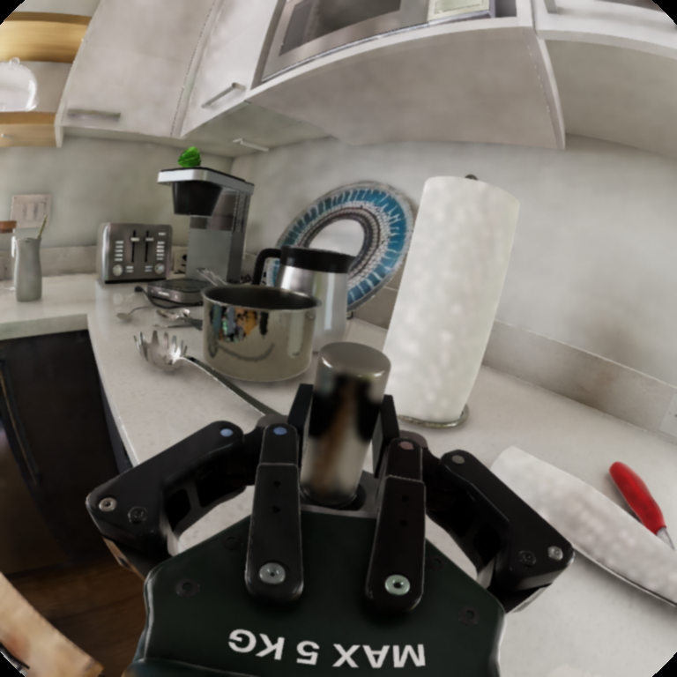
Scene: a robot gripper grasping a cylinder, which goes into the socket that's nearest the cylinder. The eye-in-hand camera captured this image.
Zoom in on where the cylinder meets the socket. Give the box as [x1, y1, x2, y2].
[140, 320, 380, 560]
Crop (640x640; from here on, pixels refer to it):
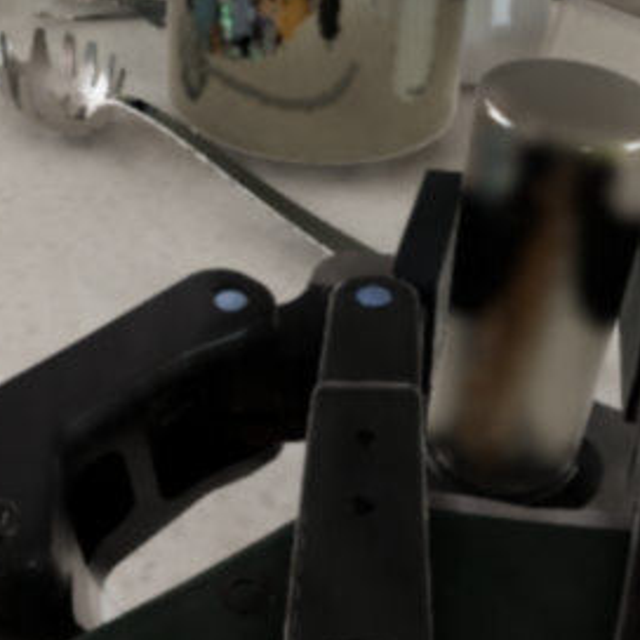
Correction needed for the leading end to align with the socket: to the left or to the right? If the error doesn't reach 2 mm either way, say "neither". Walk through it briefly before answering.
Leading end at (500, 445), socket at (525, 461)
Gap along the axis ≈ 3.5 mm
Pushed straight in, it lands at (498, 456)
Its miss has a component of 27.5 px to the left
Scale that way ≈ 4.78 px/mm
Offset = 27.5 / 4.78 = 5.8 mm
Answer: right
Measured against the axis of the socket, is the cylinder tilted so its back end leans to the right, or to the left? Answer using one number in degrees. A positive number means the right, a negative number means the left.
1
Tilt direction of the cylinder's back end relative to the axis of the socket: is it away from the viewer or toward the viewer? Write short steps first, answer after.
Leading end at (500, 445)
50 mm back along its center line: (541, 256)
If it were straight, that would be at (540, 244)
The difference has a component of 11.3 px toward the viewer
At about 2.8 px/mm, that's 11.3 / 2.8 = 4.0 mm
Its back end leans asin(4.0 / 50) = 5° that way, so its leading end points away from the viewer
Answer: toward
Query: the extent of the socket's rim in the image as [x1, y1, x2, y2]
[445, 409, 603, 519]
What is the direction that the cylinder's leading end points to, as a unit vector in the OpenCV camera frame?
[-0.16, 0.92, 0.36]
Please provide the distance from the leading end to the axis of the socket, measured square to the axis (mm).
5.8
